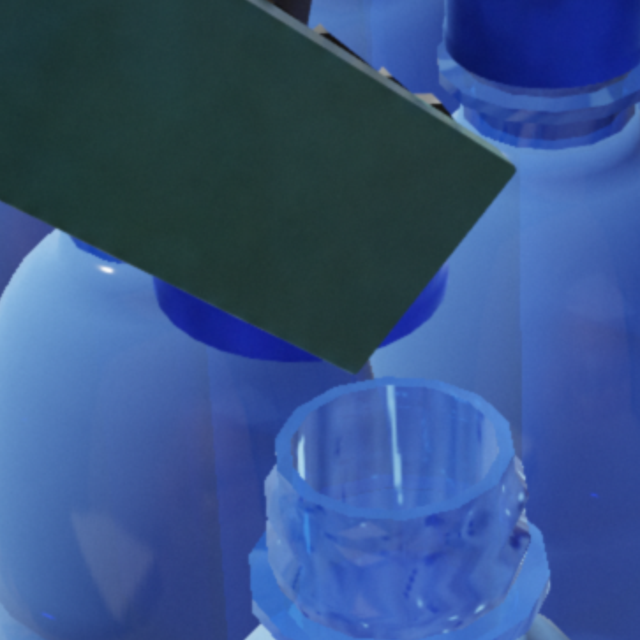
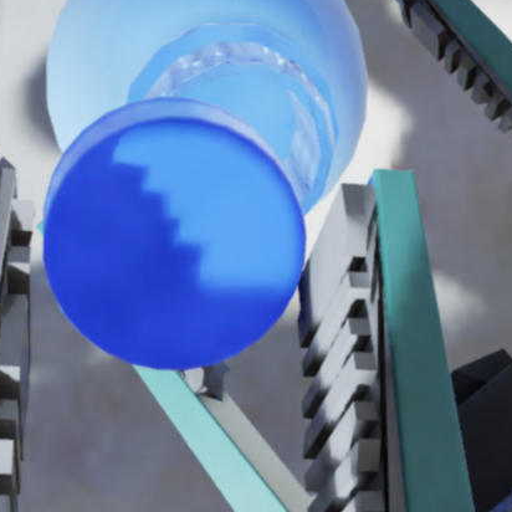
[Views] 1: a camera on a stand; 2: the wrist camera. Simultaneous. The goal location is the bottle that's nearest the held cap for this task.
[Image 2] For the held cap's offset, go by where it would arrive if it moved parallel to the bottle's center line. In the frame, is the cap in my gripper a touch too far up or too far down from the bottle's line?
down
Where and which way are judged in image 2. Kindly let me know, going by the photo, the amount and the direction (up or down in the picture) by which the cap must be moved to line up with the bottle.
Up, 4.2 mm
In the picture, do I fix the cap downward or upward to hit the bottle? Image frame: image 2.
Fix it upward in the picture.
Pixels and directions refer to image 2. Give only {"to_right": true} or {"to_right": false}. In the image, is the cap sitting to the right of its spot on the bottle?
{"to_right": false}
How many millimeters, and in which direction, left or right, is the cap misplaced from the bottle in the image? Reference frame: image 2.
9.9 mm, left
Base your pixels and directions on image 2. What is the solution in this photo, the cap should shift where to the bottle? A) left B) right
B
